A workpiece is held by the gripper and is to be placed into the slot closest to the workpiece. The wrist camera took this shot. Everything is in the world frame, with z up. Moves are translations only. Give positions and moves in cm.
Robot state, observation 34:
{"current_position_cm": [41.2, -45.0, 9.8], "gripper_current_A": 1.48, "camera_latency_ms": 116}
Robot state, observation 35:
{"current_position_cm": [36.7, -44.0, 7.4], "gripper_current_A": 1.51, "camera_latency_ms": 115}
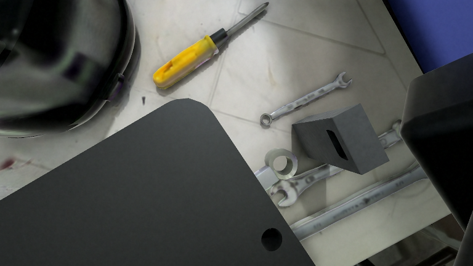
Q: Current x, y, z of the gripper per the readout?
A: [36.7, -44.0, 7.4]

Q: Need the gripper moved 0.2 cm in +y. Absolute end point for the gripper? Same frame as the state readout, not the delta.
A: [36.7, -43.8, 7.4]

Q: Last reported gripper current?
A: 1.51 A
